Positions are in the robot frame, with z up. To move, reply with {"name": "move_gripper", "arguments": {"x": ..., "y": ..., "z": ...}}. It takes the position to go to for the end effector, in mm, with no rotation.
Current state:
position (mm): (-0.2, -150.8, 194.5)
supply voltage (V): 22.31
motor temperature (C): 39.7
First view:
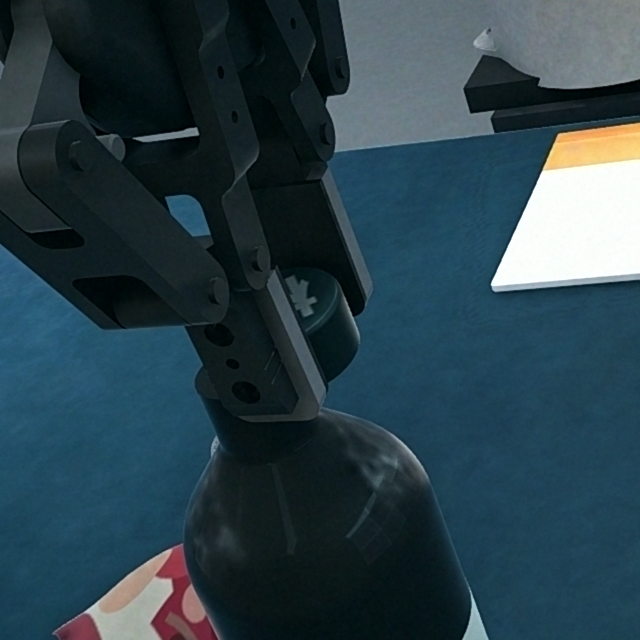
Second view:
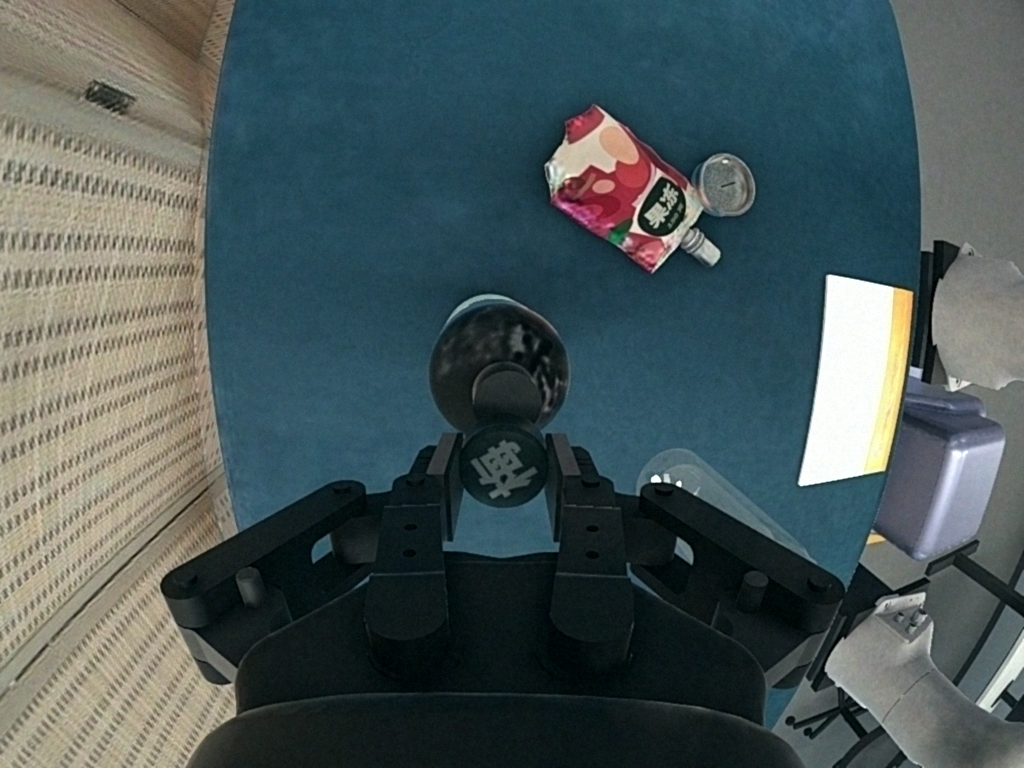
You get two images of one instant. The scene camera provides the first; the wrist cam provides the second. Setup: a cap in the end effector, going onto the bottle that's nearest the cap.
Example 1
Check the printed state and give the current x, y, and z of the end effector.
(-0.2, -150.8, 194.5)

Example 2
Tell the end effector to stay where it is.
{"name": "move_gripper", "arguments": {"x": -0.2, "y": -150.8, "z": 194.5}}

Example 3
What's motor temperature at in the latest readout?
39.7 C
